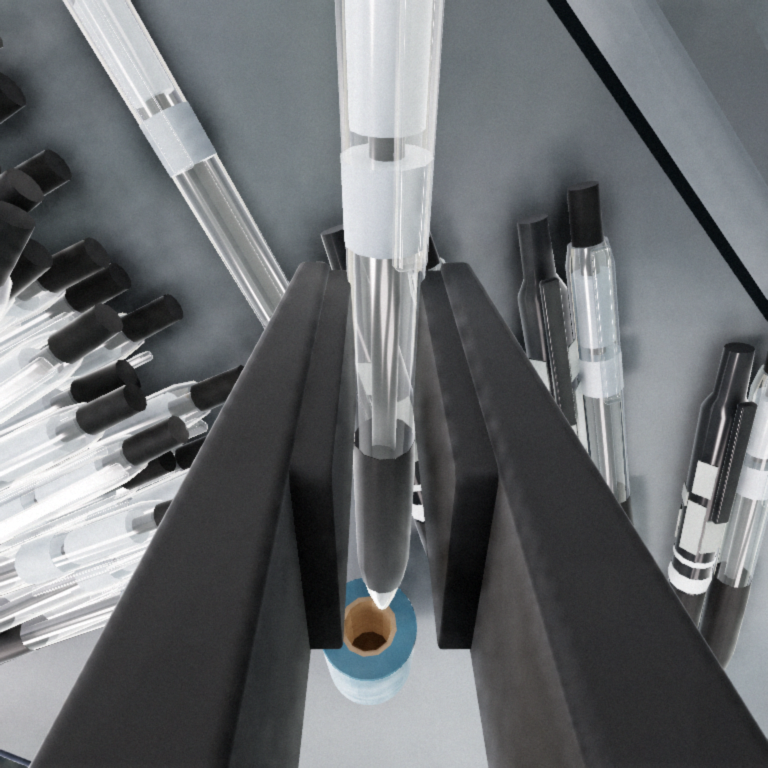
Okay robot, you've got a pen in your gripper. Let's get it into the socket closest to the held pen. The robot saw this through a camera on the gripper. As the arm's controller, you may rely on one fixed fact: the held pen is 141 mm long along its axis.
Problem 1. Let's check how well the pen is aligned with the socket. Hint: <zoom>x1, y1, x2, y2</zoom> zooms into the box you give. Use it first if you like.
<zoom>260, 490, 460, 690</zoom>
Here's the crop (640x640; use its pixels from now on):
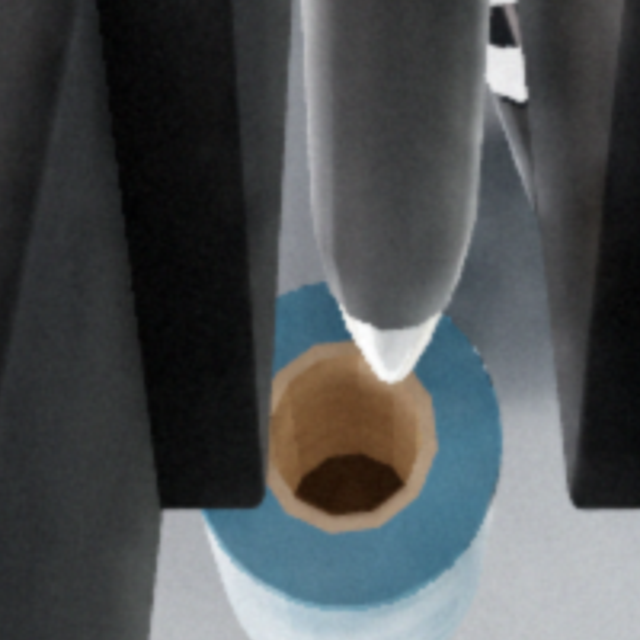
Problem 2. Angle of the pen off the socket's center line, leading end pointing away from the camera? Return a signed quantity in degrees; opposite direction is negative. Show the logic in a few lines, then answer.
If it were straight, the pen would be seen about 17° from end-on
It's seen about 27° from end-on
Its tail end leans 27 - 17 = 10° farther from the camera, so its leading end points closer to the camera
So: -10
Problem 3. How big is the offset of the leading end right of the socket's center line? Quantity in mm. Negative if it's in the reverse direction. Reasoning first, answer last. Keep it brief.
Leading end at (391, 369), socket at (345, 433)
Gap along the axis ≈ 15.8 mm
Pushed straight in, it lands at (391, 432)
Its miss has a component of 45.3 px right
Scale that way ≈ 12.32 px/mm
Offset = 45.3 / 12.32 = 3.7 mm
So: 3.7
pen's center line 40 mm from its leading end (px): (395, 32)
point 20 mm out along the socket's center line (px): (340, 350)
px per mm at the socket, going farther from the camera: 13.0
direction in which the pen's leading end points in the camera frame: [-0.01, 0.77, 0.64]
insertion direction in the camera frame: [0.00, 0.65, 0.76]
